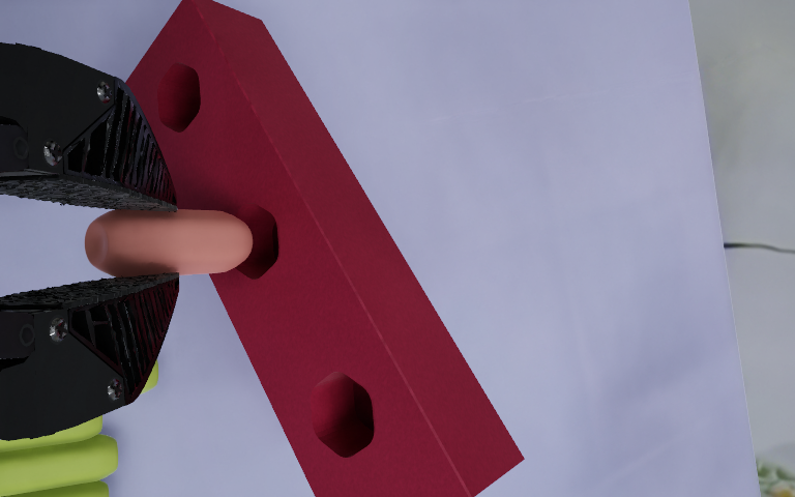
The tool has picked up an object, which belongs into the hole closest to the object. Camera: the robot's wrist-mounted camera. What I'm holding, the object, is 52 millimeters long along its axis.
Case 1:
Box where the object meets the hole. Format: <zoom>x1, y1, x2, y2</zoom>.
<zoom>90, 80, 360, 350</zoom>
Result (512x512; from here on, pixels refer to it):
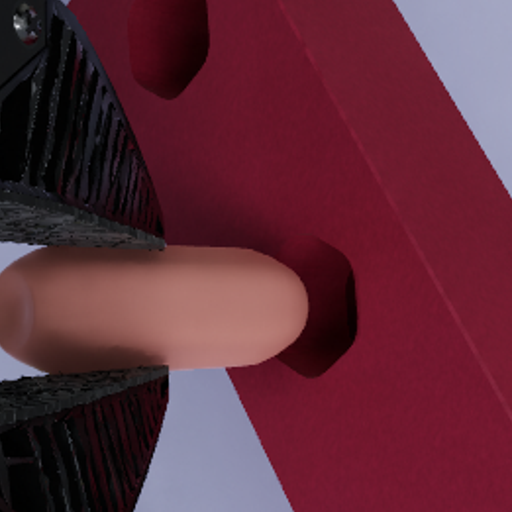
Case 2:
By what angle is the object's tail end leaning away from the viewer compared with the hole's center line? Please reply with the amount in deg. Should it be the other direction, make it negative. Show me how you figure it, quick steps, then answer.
Leading end at x=284, y=306
50 mm back along its center line: x=26, y=310
If it were straight, that would be at x=29, y=306
The difference has a component of 3.5 px away from the viewer
At about 3.9 px/mm, that's 3.5 / 3.9 = 0.9 mm
Its tail end leans asin(0.9 / 50) = 1° that way, so its leading end points toward the viewer
Final answer: 1
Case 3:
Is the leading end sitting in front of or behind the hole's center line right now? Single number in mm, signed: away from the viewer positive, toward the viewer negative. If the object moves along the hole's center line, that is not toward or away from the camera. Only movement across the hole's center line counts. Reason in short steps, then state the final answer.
Leading end at x=284, y=306, hole at x=307, y=305
Gap along the axis ≈ 1.8 mm
Pushed straight in, it lands at x=292, y=306
Its miss has a component of 14.9 px away from the viewer
Scale that way ≈ 3.84 px/mm
Offset = 14.9 / 3.84 = 3.9 mm
Final answer: 3.9
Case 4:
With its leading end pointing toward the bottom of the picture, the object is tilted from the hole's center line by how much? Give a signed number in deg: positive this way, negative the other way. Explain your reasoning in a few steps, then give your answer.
Leading end at x=284, y=306
50 mm back along its center line: x=26, y=310
If it were straight, that would be at x=29, y=306
The difference has a component of 3.8 px toward the bottom of the picture
At about 6.72 px/mm, that's 3.8 / 6.72 = 0.6 mm
Its tail end leans asin(0.6 / 50) = 1° that way, so its leading end points toward the top of the picture
Final answer: -1
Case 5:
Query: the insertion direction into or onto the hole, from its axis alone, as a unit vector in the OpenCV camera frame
[0.55, -0.01, 0.83]
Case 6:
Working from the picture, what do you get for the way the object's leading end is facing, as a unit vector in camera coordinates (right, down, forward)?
[0.57, -0.02, 0.82]
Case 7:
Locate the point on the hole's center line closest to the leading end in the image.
x=299, y=305
